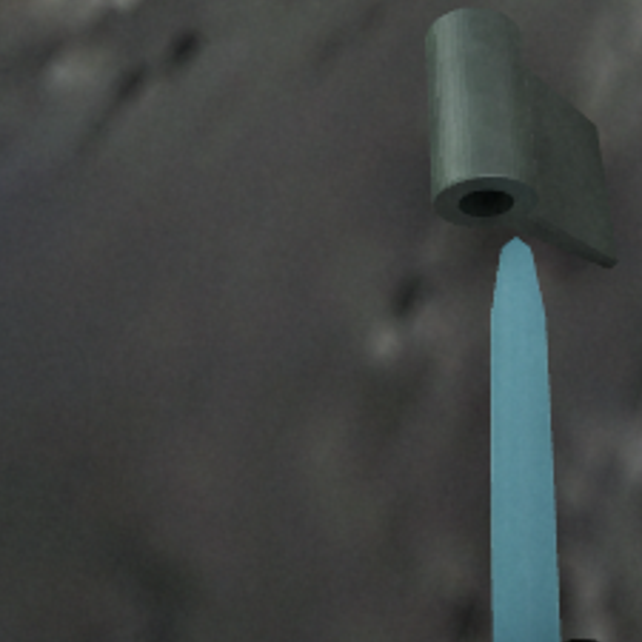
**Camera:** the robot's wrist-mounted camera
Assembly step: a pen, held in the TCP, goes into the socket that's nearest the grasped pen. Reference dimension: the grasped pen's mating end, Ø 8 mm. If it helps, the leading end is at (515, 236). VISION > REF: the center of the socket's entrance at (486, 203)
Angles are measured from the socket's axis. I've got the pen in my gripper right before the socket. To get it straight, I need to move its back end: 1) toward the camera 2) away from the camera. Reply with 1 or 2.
1
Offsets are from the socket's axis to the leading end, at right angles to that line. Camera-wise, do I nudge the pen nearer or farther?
nearer
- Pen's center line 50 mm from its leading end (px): (525, 595)
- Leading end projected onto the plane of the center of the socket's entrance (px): (512, 206)
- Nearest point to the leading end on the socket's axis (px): (488, 234)
